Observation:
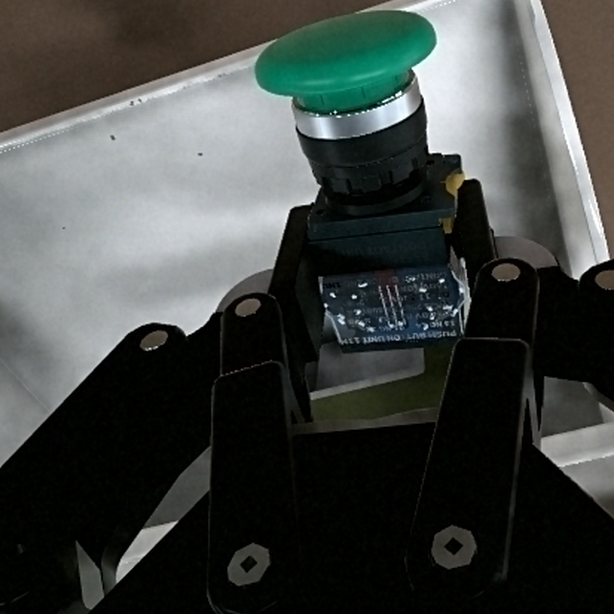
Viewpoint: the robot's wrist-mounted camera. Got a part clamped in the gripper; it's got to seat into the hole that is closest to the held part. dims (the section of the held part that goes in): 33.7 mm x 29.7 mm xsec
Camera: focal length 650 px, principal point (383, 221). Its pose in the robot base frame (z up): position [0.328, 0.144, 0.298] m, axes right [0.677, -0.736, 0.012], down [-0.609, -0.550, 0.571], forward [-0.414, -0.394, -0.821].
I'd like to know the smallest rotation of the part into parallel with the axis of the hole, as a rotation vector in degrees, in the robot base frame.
[3, -2, 8]
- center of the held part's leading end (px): (407, 312)
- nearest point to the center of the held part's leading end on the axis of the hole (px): (341, 314)
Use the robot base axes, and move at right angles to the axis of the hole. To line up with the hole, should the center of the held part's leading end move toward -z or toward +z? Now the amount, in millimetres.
6.5 mm -z
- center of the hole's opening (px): (355, 341)
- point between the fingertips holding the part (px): (390, 221)
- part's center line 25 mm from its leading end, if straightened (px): (376, 244)
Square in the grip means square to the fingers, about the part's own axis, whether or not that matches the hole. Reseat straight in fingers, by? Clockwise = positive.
-5°
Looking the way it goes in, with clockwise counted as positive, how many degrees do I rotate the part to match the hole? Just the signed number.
-5
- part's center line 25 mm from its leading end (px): (389, 238)
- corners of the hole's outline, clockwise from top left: (306, 319), (409, 292), (413, 368), (295, 396)
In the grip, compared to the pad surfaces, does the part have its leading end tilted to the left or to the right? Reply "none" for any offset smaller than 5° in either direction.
none
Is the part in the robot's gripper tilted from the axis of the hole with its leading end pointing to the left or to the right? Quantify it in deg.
8° left
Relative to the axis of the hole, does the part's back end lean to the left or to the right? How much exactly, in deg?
8° right
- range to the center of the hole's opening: 19.8 cm
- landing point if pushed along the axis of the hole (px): (419, 341)
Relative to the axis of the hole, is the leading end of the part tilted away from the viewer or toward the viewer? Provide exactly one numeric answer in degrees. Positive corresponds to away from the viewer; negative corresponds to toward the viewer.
-1
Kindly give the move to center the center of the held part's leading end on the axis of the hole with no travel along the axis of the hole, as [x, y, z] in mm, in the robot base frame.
[-17.4, 9.3, -6.5]
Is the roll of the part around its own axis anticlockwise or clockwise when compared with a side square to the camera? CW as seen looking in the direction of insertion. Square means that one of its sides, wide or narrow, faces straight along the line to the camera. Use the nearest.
clockwise
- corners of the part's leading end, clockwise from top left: (358, 285), (465, 275), (464, 345), (342, 354)
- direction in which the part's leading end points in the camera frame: [0.20, 0.83, 0.51]
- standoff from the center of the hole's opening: 11.8 mm
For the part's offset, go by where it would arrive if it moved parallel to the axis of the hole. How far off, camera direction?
12.1 mm too close to the camera.
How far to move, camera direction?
12.1 mm away from the camera.
